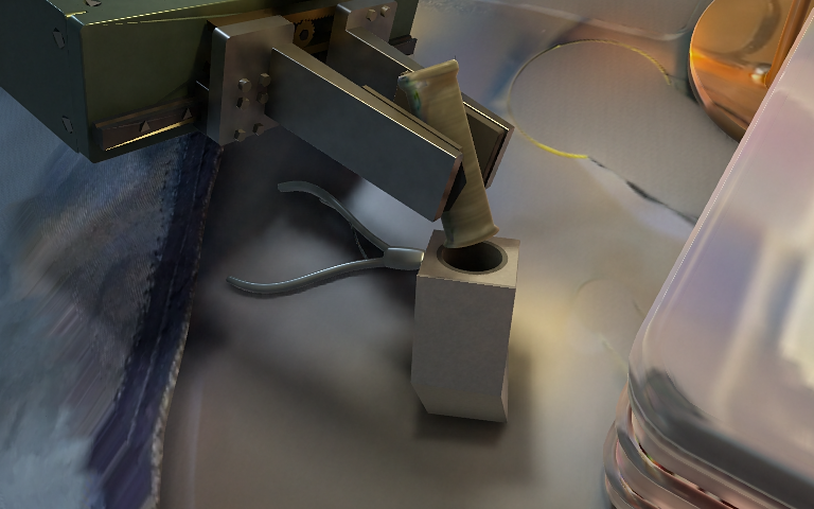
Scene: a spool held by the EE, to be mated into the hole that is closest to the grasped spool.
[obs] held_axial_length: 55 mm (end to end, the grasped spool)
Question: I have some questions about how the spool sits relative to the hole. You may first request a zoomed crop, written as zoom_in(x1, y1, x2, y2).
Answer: zoom_in(310, 0, 680, 370)
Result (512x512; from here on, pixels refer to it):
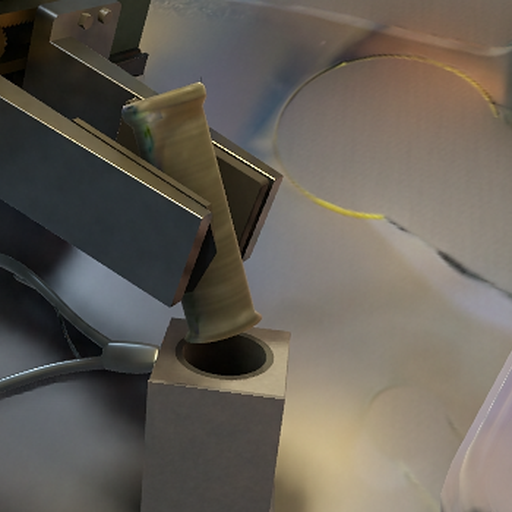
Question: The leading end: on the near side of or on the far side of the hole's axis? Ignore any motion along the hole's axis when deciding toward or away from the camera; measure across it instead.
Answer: near side
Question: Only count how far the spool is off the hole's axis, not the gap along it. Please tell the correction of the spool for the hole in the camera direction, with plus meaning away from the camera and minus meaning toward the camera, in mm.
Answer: +2.7 mm
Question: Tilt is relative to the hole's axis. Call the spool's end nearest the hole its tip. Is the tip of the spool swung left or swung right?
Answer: It's swung right.
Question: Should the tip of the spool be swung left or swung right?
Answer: It should be swung left.
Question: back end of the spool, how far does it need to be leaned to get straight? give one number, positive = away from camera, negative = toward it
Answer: -10°
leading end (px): (223, 327)
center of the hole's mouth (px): (224, 353)
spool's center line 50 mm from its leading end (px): (163, 117)
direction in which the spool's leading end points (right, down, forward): [0.29, 0.92, 0.25]
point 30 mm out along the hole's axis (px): (236, 236)
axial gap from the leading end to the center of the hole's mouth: 8.3 mm
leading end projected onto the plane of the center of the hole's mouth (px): (220, 358)
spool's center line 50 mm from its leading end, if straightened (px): (244, 113)
